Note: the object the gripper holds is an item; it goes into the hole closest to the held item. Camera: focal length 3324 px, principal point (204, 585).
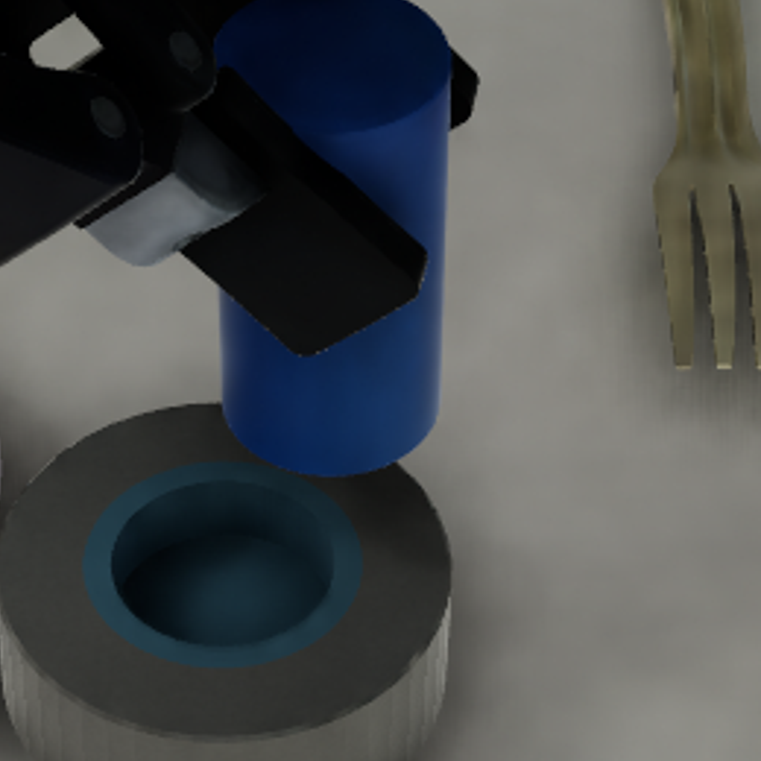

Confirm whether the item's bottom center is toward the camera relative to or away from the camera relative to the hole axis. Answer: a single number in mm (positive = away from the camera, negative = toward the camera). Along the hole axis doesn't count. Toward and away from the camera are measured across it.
+15.3

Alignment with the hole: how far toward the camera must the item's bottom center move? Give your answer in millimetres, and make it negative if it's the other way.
+15.3
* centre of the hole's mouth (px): (222, 561)
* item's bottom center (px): (330, 399)
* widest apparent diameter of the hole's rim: 224 px
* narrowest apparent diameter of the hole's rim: 165 px
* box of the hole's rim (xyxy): [110, 480, 334, 646]
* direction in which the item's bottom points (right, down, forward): [0.02, 0.67, 0.74]
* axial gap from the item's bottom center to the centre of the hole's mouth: 16.0 mm
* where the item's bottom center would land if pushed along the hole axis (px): (328, 481)
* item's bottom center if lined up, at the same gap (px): (221, 480)
